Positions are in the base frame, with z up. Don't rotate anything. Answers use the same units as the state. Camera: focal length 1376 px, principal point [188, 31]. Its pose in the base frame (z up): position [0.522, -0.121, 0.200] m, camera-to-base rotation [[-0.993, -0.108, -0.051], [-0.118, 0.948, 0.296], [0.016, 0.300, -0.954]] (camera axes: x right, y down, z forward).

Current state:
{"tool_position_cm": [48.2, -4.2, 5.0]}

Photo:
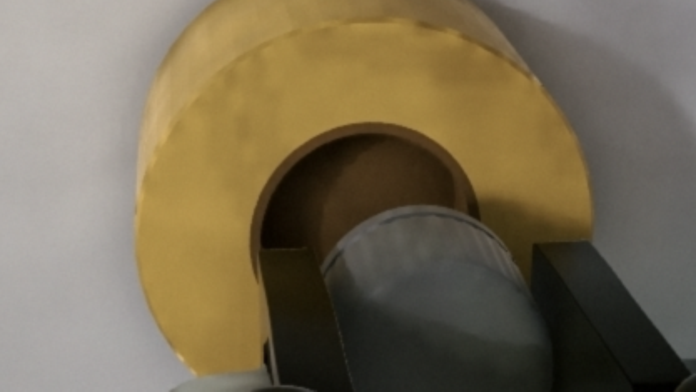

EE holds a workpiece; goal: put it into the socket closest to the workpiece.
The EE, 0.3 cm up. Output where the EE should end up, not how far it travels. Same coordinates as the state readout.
[48.2, -4.2, 5.3]
